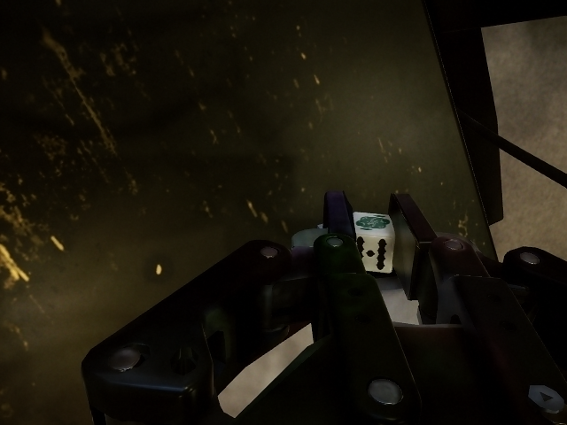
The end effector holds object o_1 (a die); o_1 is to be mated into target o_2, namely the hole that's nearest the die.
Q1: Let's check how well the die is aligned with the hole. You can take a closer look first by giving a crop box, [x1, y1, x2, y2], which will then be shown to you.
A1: [300, 190, 430, 320]
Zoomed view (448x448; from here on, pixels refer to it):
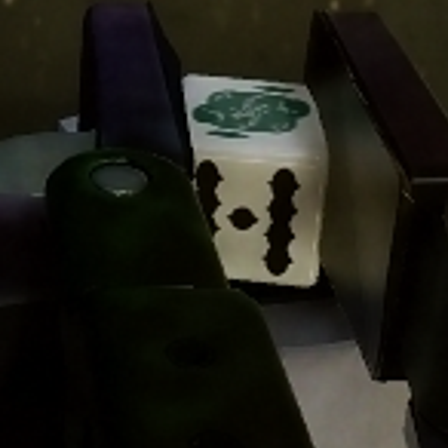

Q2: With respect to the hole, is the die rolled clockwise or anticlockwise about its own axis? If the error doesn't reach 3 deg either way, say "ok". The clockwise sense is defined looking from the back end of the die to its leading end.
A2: Clockwise

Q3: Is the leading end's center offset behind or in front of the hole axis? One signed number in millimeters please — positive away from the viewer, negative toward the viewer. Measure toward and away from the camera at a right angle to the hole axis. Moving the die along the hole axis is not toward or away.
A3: -5

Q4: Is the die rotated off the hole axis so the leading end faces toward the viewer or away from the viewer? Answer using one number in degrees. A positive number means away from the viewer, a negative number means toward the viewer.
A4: 10

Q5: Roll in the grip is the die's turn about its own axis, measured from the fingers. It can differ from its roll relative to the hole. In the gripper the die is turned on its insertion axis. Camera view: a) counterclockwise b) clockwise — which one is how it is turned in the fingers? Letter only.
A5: b

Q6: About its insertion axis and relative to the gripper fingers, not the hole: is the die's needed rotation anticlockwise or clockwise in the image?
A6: anticlockwise

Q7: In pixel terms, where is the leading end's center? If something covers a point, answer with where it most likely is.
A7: (241, 242)

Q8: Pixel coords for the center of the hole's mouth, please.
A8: (238, 264)

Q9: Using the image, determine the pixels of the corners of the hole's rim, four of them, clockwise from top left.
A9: (138, 241), (277, 229), (345, 289), (195, 304)

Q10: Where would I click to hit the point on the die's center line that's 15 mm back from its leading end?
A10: (253, 119)

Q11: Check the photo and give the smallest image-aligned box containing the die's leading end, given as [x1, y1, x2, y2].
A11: [160, 195, 318, 293]

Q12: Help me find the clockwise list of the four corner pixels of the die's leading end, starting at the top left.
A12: (174, 195), (318, 211), (316, 293), (160, 275)

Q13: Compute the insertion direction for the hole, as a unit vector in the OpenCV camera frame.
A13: [-0.01, 0.96, 0.29]

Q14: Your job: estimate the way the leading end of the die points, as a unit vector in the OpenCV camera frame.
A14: [0.01, 0.89, 0.46]

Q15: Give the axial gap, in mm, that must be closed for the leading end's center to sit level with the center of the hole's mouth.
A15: 5 mm

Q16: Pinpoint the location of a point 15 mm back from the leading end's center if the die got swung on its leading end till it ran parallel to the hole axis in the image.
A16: (250, 109)

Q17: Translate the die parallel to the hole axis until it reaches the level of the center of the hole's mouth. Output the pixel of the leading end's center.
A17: (239, 281)
